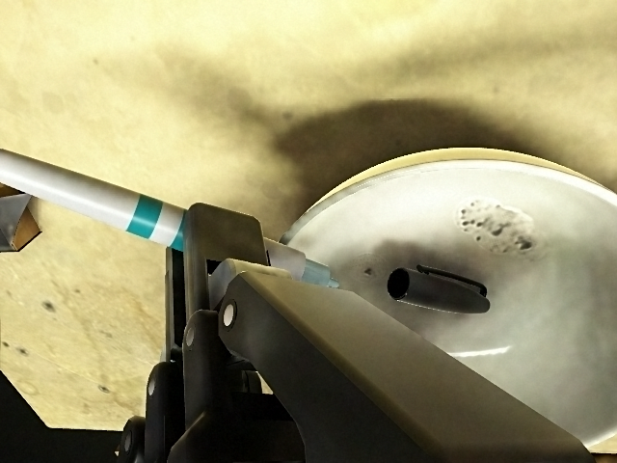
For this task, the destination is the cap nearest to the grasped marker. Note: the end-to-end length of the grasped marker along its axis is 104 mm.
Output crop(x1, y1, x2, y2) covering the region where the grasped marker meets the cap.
crop(190, 200, 410, 420)
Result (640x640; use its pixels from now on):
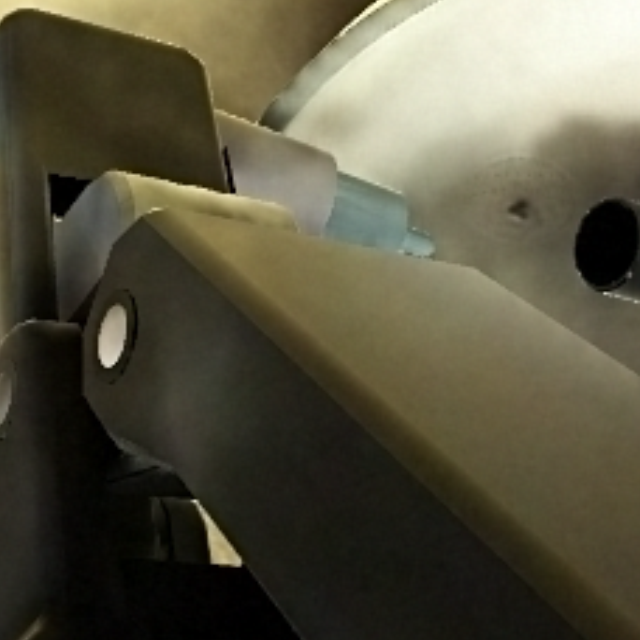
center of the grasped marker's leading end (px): (432, 248)
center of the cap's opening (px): (606, 243)
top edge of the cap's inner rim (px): (615, 201)
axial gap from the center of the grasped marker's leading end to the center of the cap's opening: 2.8 cm
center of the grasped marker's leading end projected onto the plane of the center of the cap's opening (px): (609, 289)

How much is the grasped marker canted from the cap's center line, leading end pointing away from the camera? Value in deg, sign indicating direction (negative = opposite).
-6

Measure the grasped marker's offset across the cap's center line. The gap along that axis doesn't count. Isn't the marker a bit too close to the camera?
Yes

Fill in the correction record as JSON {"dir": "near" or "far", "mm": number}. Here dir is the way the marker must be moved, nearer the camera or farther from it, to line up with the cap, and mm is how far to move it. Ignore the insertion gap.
{"dir": "far", "mm": 2}

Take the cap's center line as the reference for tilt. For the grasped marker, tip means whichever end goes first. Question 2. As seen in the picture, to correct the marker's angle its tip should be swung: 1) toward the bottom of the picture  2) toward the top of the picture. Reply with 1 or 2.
2
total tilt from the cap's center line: 8°
